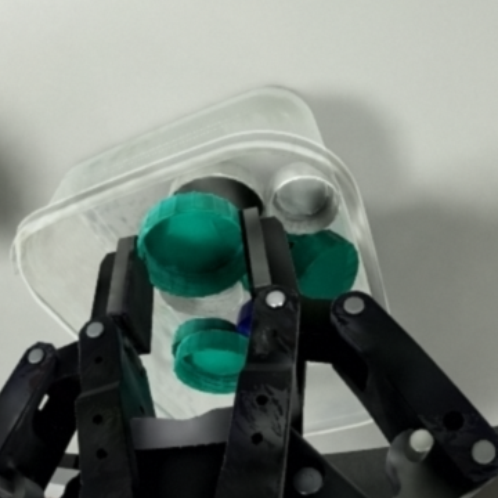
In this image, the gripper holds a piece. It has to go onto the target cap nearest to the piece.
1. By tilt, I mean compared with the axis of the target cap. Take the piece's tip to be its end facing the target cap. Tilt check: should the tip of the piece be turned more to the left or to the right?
right
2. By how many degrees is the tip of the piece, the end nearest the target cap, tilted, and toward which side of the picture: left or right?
6° to the left
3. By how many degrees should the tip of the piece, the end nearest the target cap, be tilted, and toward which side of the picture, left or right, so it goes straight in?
6° to the right
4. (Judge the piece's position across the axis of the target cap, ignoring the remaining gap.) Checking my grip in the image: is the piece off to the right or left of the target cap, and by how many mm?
Left, 7.3 mm
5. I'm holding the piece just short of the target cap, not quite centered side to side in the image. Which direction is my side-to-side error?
Leftward.
